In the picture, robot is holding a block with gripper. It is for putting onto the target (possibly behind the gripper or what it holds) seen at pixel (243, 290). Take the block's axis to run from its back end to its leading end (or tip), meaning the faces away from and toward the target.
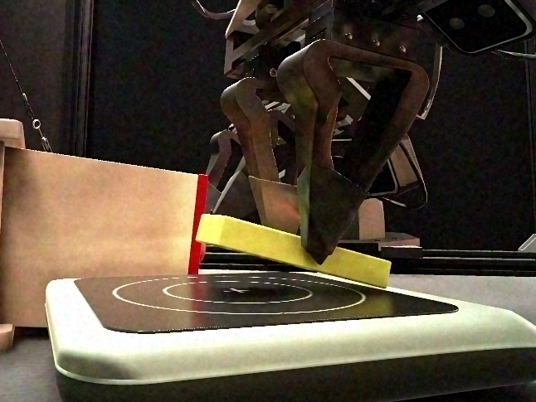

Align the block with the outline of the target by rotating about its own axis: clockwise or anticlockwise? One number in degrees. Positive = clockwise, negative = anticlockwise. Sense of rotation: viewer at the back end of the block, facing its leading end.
0
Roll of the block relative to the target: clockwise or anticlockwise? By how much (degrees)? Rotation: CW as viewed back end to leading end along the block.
0°
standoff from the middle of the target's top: 11 mm
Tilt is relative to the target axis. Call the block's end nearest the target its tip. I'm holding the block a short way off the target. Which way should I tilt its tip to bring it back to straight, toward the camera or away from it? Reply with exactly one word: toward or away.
away
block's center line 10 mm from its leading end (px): [296, 241]
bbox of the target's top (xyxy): [52, 269, 521, 341]
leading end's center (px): [291, 265]
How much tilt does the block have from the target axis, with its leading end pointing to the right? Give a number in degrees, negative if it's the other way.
-13
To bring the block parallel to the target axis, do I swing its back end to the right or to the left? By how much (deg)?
13° left
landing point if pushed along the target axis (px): [291, 291]
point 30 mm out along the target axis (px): [243, 218]
